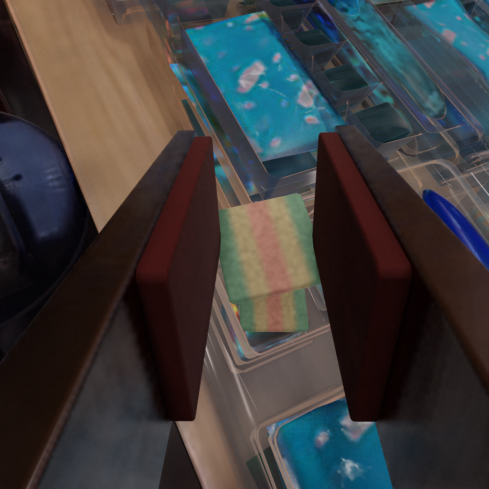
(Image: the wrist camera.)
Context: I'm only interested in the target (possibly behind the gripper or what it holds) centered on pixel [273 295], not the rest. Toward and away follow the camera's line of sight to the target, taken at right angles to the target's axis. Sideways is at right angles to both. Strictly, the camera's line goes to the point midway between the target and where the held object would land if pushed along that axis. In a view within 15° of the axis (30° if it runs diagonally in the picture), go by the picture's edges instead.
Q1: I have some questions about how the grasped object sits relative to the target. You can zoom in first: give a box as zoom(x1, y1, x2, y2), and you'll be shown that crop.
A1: zoom(100, 140, 360, 400)
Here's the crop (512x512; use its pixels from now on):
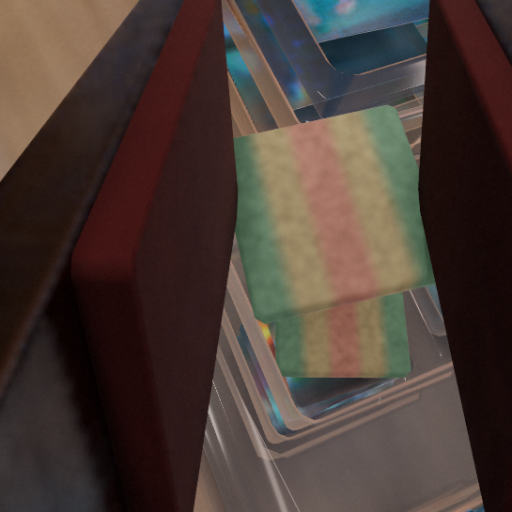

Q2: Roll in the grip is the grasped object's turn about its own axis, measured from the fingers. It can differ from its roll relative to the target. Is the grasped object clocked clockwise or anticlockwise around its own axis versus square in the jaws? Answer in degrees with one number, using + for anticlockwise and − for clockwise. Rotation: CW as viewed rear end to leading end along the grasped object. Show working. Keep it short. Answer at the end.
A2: Across its leading end, its midline runs from x=236, y=235 to x=421, y=193
Square in the fingers, that would run from x=234, y=215 to x=425, y=212
So it's rolled about 13° anticlockwise
Final answer: +13

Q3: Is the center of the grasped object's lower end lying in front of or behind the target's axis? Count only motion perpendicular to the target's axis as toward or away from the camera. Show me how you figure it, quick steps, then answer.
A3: Leading end at x=329, y=214, target at x=341, y=305
Gap along the axis ≈ 38.0 mm
Pushed straight on, it lands at x=276, y=325
Its miss has a component of 50.3 px toward the viewer
Scale that way ≈ 6.06 px/mm
Offset = 50.3 / 6.06 = 8.3 mm
Final answer: In front

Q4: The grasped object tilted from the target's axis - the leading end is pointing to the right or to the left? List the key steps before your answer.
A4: Leading end at x=329, y=214
10 mm back along its center line: x=330, y=166
If it were straight, that would be at x=351, y=168
The difference has a component of 19.4 px to the left
At about 10.32 px/mm, that's 19.4 / 10.32 = 1.9 mm
Its rear end leans asin(1.9 / 10) = 11° that way, so its leading end points to the right
Final answer: Right

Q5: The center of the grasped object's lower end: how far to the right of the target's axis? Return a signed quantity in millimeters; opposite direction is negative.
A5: -7.1

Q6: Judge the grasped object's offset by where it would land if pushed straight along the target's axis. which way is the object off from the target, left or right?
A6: left

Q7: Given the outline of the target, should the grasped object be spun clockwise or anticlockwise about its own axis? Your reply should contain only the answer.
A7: Clockwise

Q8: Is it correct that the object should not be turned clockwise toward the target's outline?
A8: No

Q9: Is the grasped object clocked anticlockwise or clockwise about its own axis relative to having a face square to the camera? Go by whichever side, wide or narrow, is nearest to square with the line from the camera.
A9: Anticlockwise
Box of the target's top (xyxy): [273, 239, 413, 375]
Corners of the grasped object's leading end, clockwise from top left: x=218, y=153, x=392, y=115, x=453, y=281, x=257, y=328
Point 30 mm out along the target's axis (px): x=397, y=221
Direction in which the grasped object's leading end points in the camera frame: [0.04, 0.48, 0.88]
